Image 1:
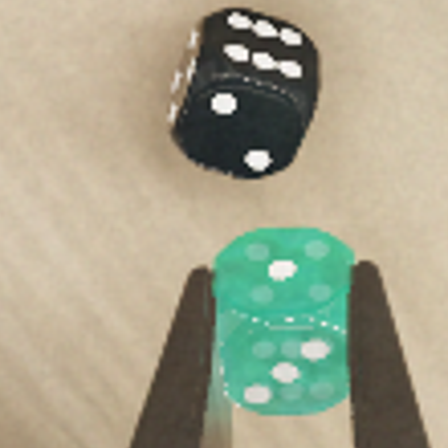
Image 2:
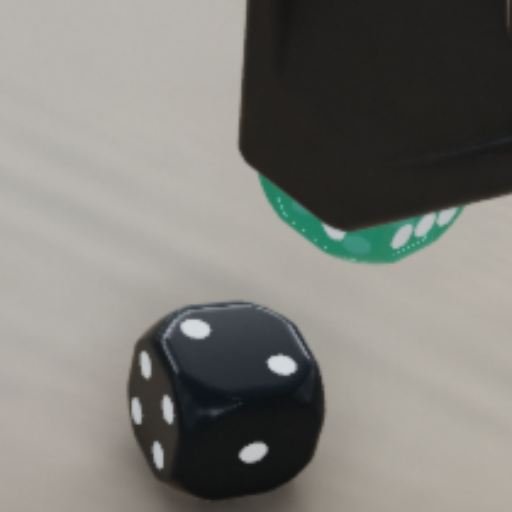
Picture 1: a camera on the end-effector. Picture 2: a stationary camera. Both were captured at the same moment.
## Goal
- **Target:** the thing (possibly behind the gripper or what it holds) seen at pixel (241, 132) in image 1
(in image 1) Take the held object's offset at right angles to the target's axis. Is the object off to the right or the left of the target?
It's off to the right.
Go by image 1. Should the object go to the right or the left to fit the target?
It should go to the left.
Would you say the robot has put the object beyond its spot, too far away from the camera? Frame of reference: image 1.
Yes
